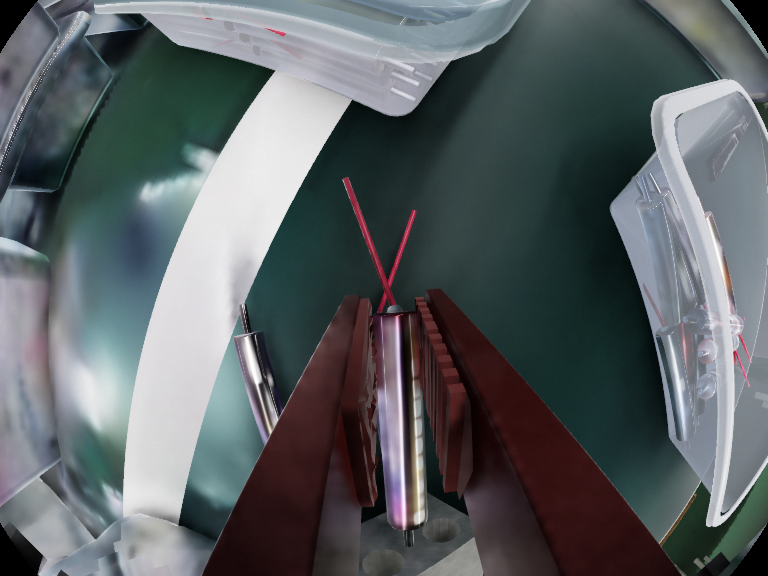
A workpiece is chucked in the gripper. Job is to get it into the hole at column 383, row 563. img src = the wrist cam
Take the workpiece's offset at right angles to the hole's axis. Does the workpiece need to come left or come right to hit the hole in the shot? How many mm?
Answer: Left, 8.3 mm
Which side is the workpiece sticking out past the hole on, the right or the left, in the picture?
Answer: right
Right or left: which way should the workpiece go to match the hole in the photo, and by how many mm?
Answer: Left, 8.3 mm
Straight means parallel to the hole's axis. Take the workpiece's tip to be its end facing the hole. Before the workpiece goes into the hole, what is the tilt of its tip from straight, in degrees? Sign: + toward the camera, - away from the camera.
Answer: +4°
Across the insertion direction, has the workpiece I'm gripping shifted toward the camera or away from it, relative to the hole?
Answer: It has shifted away from the camera.
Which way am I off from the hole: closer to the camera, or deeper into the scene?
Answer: Deeper into the scene.
